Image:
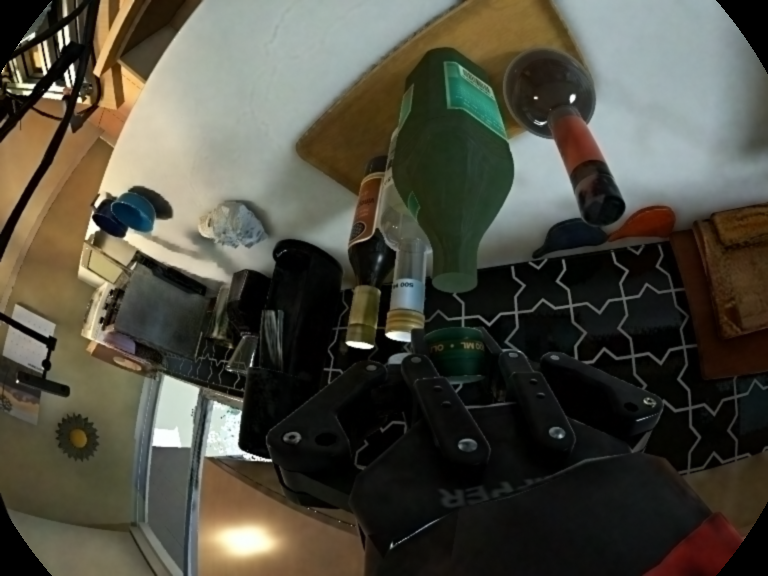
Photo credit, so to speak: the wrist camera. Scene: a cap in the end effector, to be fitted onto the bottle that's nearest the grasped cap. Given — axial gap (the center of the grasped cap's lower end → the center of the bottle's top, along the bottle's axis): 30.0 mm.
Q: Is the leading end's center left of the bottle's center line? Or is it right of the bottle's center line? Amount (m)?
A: left, 0.0002 m
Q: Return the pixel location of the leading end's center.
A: (452, 335)
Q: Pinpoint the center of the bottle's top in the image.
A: (454, 283)
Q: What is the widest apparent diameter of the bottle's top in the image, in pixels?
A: 46 px
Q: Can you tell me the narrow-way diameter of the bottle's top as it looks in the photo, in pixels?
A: 20 px
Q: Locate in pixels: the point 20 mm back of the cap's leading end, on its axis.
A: (455, 374)
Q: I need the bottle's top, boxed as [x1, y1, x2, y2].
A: [431, 272, 477, 292]
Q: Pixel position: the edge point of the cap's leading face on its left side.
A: (422, 338)
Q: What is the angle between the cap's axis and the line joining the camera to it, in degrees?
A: 73.7°
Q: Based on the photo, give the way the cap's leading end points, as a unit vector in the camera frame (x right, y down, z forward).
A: [0.00, -0.90, 0.44]
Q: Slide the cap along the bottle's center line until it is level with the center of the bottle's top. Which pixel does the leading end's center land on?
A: (454, 283)
